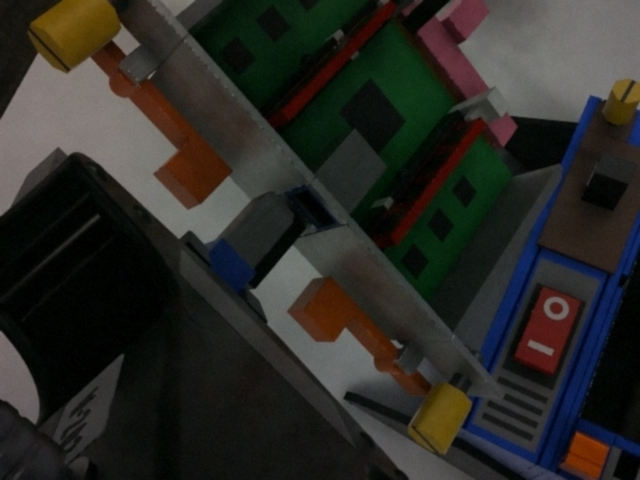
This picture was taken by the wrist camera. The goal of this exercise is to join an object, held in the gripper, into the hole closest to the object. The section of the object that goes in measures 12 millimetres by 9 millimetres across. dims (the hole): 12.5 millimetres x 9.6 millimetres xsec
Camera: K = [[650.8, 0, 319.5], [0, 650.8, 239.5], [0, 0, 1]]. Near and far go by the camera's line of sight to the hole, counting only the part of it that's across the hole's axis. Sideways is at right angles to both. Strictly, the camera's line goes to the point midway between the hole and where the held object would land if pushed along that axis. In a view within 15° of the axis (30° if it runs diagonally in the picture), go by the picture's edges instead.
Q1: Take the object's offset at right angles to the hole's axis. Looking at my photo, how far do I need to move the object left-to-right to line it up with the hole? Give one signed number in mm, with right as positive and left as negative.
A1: +9 mm
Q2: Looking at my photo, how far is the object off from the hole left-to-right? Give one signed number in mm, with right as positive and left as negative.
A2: -9 mm
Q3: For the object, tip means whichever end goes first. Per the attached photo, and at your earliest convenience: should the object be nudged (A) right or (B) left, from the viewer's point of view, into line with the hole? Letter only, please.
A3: A
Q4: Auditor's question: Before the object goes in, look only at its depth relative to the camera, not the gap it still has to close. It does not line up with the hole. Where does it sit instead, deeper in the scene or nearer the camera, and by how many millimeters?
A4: Nearer the camera, 4 mm
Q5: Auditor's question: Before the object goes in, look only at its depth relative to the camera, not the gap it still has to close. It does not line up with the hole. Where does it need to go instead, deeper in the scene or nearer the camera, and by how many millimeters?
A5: Deeper in the scene, 4 mm
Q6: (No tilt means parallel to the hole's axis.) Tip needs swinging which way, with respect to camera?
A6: Toward the camera.
